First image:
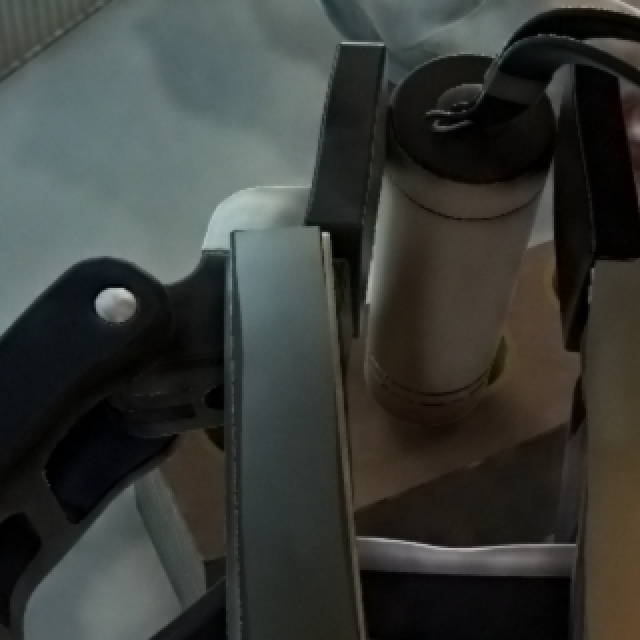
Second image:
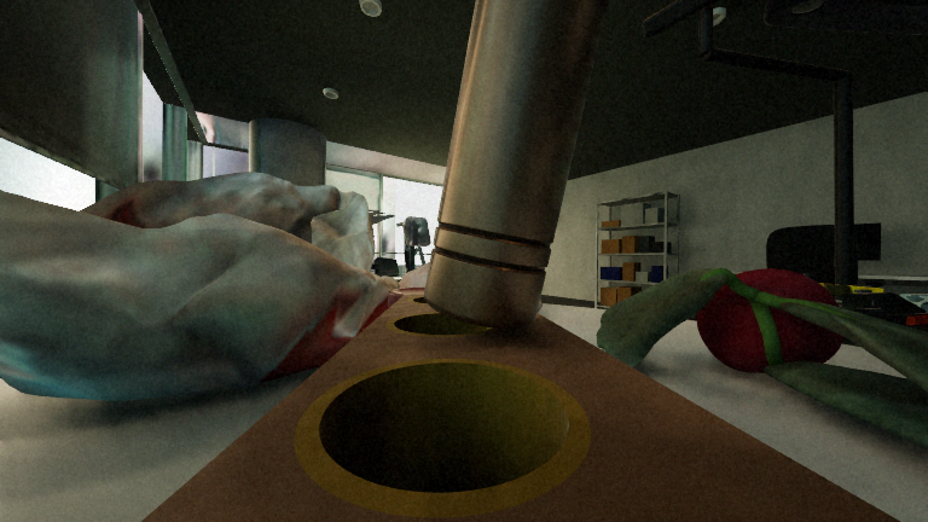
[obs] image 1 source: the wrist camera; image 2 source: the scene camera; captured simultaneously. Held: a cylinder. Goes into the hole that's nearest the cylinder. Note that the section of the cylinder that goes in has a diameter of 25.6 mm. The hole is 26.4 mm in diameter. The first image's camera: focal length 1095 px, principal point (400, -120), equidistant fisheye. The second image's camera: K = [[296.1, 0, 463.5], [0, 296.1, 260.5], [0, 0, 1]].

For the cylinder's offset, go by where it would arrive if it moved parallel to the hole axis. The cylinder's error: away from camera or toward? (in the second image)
Toward the camera.
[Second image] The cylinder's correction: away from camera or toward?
Away from the camera.
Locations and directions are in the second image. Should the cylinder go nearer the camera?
No
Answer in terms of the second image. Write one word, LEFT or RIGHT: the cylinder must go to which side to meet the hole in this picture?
LEFT
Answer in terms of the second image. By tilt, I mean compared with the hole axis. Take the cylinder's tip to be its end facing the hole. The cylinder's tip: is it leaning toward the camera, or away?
away
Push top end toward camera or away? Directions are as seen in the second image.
away
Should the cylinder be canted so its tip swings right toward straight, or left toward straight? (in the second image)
Right
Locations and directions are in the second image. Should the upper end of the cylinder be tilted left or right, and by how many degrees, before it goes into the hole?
Left, 10 degrees
